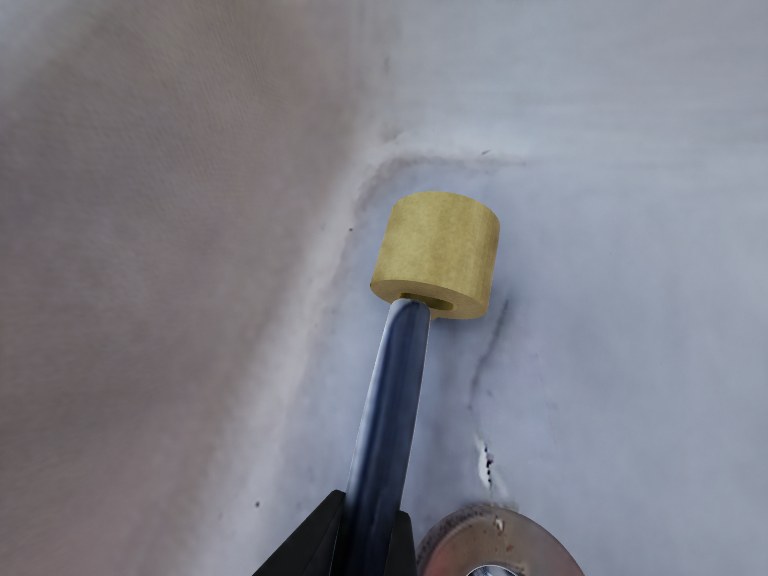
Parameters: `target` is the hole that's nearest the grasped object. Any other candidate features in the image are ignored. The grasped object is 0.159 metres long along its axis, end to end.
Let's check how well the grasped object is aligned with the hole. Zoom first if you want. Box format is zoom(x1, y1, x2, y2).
zoom(280, 280, 540, 540)
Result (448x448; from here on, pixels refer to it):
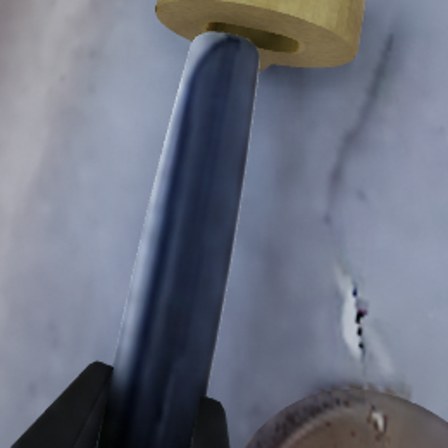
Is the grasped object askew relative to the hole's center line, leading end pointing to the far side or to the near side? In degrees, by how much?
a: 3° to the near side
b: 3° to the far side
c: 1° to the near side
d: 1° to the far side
b
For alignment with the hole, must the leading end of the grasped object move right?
yes
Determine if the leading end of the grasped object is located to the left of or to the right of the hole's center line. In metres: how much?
left, 0.0040 m
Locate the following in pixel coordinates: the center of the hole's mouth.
(251, 37)
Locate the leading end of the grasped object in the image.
(228, 35)
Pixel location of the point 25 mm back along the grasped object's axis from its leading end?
(199, 180)
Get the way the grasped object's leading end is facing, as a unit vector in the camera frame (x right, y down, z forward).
[0.22, -0.92, 0.33]
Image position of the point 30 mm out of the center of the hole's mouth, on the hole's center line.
(213, 206)
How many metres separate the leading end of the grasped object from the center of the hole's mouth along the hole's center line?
0.0015 m
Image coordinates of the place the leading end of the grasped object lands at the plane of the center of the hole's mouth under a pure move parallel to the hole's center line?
(230, 27)
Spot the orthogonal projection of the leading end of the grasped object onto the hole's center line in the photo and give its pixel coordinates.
(249, 45)
